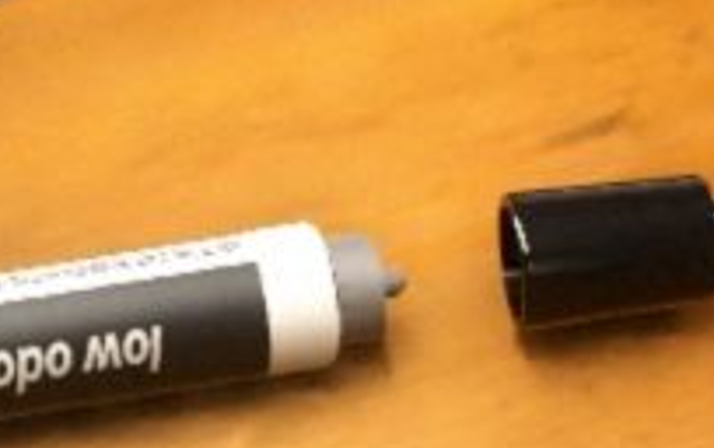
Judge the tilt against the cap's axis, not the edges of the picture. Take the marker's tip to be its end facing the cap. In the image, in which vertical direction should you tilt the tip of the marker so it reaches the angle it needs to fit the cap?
Down

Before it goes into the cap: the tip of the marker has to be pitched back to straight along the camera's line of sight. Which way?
Toward the lens

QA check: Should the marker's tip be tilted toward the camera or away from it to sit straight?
The tip should be tilted 5° toward the camera.

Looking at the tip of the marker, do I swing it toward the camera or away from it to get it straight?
Toward
